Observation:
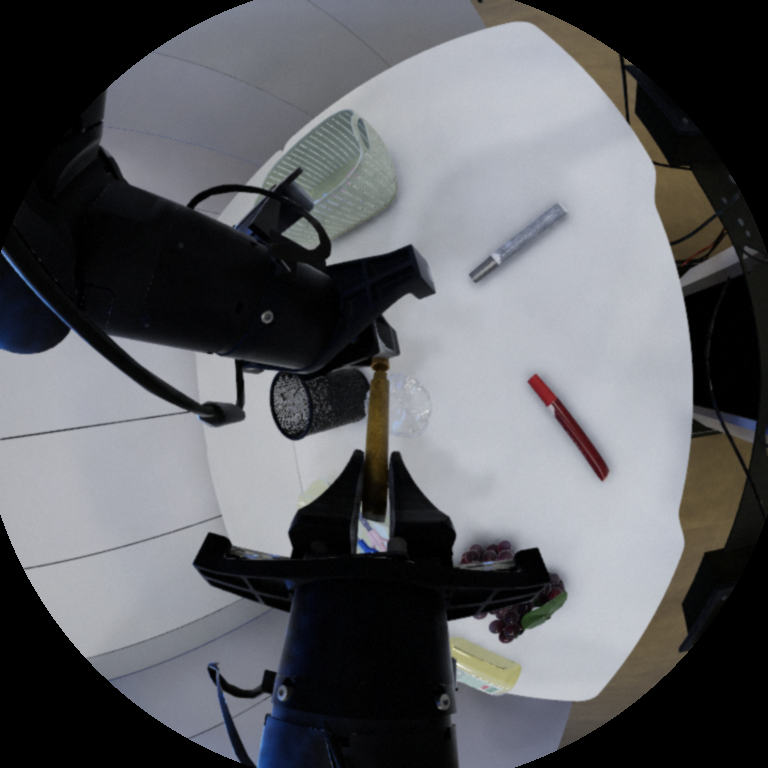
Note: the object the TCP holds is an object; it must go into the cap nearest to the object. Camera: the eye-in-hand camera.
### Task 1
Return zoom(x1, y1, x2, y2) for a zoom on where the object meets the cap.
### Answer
zoom(340, 350, 440, 450)
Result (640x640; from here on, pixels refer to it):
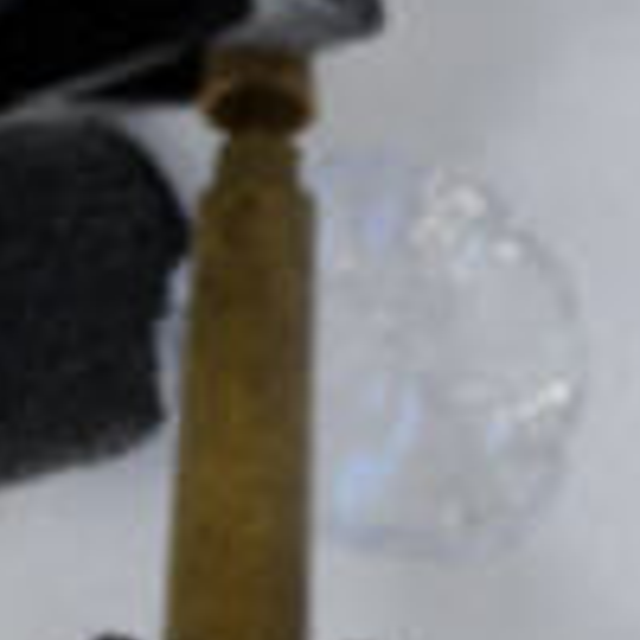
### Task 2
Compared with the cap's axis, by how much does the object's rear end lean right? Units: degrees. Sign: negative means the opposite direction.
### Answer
0
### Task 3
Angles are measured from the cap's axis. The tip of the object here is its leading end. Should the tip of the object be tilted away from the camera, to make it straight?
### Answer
No
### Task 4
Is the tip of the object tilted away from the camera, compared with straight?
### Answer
Yes
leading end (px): [260, 127]
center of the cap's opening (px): [257, 111]
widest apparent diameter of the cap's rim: 98 px
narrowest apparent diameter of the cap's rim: 53 px
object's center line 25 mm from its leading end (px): [252, 296]
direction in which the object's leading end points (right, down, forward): [0.03, -0.77, 0.64]
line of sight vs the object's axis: 48 degrees
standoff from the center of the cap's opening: 2.5 mm
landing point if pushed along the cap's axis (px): [261, 109]
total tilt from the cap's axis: 10 degrees
